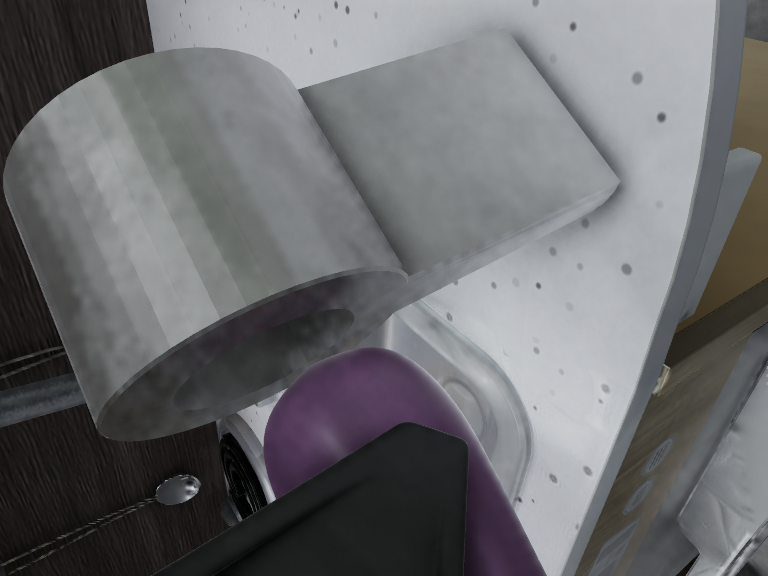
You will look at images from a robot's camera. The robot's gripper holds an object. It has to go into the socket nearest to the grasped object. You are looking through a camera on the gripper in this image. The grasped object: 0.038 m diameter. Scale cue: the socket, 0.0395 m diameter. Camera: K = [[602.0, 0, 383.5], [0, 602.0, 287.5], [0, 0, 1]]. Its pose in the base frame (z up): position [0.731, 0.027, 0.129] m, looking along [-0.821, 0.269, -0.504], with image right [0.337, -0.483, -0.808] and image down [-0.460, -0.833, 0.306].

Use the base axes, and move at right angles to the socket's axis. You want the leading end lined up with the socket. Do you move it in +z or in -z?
+z
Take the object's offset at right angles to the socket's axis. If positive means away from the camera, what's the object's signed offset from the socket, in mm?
-3 mm
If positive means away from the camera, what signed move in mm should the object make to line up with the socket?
+3 mm
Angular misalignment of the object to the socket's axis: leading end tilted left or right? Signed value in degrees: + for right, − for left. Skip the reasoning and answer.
-4.6
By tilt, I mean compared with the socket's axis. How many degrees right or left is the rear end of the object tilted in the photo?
4.6° right.
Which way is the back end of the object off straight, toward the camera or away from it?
Away from the camera, by 1.6°.
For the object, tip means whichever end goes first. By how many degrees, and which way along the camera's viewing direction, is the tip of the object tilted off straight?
1.6° toward the camera
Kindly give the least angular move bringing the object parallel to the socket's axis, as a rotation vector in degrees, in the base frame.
[-5, 0, 0]
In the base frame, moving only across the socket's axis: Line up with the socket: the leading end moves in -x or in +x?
-x
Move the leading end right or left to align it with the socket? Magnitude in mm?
left, 7 mm
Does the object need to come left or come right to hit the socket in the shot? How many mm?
Left, 7 mm
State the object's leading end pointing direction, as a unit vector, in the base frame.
[0.00, 1.00, 0.08]
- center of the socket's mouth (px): [268, 361]
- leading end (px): [312, 364]
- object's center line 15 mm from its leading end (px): [353, 428]
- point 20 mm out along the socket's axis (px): [313, 450]
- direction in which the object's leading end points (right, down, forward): [-0.55, -0.80, 0.23]
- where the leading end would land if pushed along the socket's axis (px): [300, 340]
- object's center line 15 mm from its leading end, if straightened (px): [348, 431]
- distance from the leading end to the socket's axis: 8 mm
